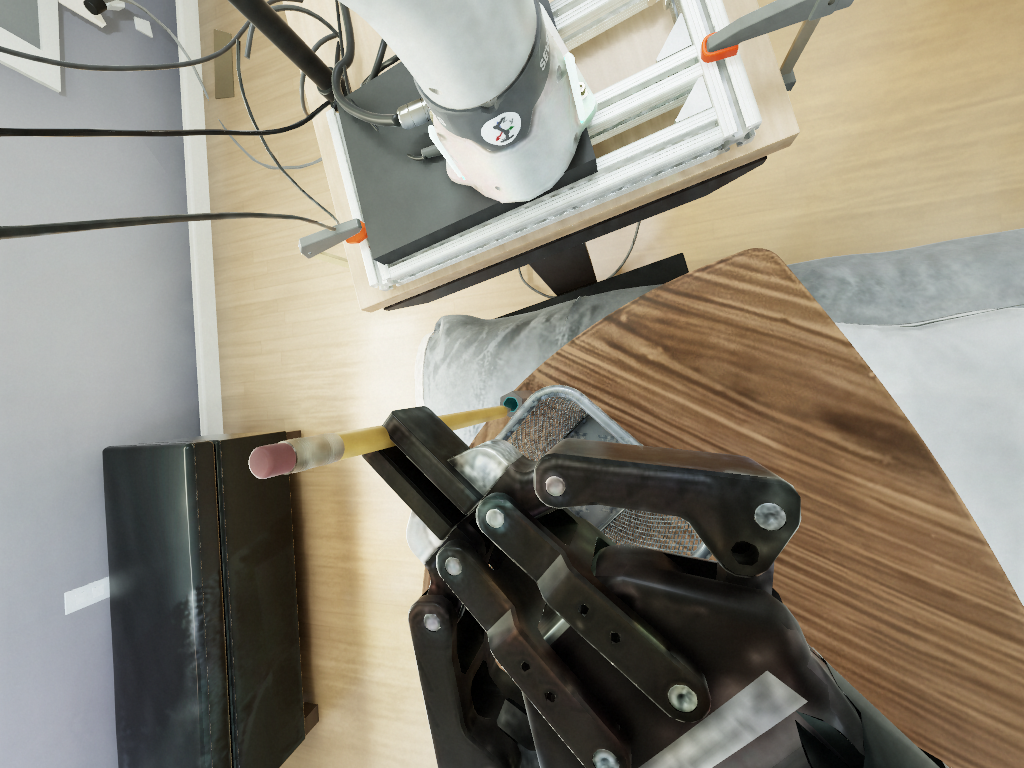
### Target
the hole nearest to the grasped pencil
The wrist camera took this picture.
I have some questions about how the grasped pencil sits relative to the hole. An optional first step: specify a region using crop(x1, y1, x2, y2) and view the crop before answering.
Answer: crop(460, 370, 560, 470)
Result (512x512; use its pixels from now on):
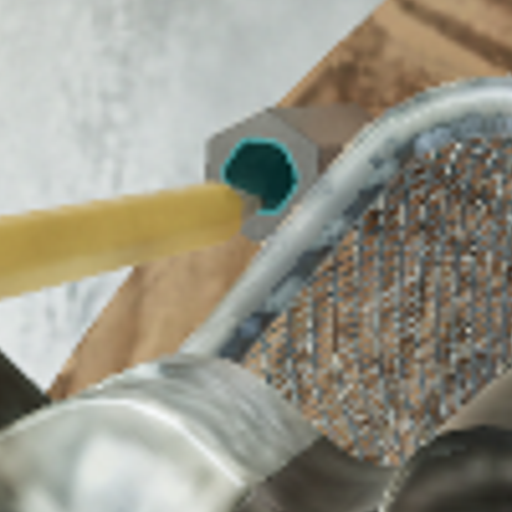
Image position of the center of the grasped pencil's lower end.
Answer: x=261, y=202
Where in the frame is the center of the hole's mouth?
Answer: x=260, y=176
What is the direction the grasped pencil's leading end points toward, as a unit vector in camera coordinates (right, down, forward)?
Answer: [0.31, 0.00, 0.95]
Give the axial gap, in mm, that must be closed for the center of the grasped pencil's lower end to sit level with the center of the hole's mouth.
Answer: 7.2 mm
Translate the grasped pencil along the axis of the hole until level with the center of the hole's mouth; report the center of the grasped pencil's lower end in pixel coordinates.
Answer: x=279, y=199
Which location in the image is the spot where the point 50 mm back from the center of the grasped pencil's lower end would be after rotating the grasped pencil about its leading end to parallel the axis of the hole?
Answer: x=105, y=231
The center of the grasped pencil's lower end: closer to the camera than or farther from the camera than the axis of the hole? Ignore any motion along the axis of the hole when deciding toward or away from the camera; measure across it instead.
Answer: closer
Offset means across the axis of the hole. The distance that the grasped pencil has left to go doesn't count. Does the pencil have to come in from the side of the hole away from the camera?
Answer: No
